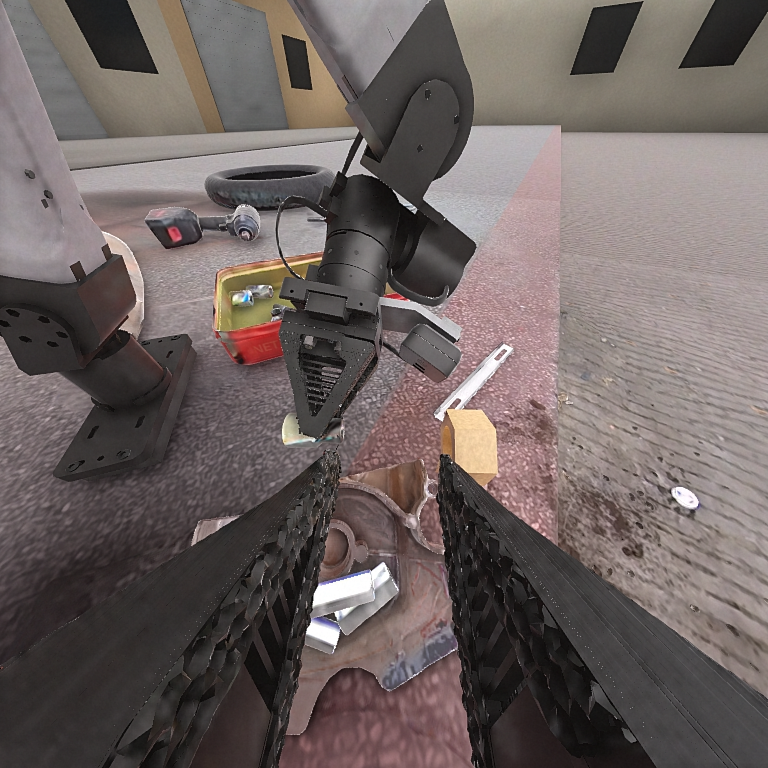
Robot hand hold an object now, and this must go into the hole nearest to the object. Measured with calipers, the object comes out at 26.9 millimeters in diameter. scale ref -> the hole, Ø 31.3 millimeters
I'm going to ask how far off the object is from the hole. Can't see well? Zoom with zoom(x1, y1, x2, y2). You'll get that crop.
zoom(240, 310, 460, 530)
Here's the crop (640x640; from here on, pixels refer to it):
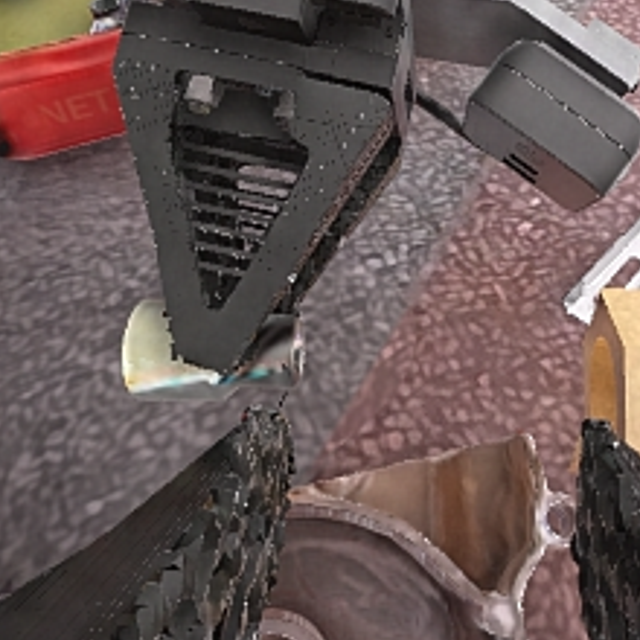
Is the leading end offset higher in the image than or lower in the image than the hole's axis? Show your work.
Leading end at (297, 351), hole at (601, 396)
Gap along the axis ≈ 82.2 mm
Pushed straight in, it lands at (602, 359)
Its miss has a component of 36.9 px toward the top of the picture
Scale that way ≈ 3.83 px/mm
Offset = 36.9 / 3.83 = 9.6 mm
Final answer: higher
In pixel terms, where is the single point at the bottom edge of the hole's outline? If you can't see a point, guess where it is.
(603, 458)
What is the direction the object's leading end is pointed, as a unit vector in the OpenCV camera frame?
[1.00, 0.01, -0.03]
